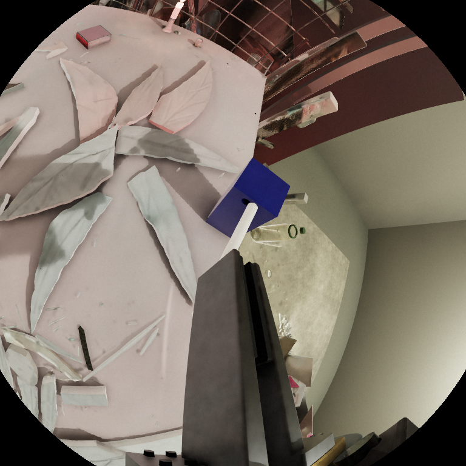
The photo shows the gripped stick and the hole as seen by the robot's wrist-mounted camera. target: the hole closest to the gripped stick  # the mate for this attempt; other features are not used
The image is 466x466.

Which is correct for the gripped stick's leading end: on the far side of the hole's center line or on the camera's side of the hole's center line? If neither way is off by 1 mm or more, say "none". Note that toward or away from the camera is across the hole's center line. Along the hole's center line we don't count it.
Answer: Camera's side
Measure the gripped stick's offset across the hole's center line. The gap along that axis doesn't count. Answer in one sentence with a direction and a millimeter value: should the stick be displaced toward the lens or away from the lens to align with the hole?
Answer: It should be displaced 9.1 mm away from the lens.
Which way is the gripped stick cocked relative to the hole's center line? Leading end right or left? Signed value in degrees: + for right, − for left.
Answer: -2
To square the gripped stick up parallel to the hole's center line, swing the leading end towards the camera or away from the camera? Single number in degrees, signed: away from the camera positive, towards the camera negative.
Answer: 3
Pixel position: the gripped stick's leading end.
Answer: (253, 204)
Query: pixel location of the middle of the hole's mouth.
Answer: (246, 202)
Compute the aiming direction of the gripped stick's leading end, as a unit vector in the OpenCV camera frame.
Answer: [0.43, -0.84, 0.32]
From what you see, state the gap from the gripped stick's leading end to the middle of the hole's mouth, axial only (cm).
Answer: 0.43 cm
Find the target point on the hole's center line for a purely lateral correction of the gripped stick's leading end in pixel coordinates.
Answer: (243, 206)
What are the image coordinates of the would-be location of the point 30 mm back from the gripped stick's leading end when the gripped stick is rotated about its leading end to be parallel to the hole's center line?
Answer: (233, 242)
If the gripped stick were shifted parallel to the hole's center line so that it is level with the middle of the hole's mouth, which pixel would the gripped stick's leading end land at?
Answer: (256, 199)
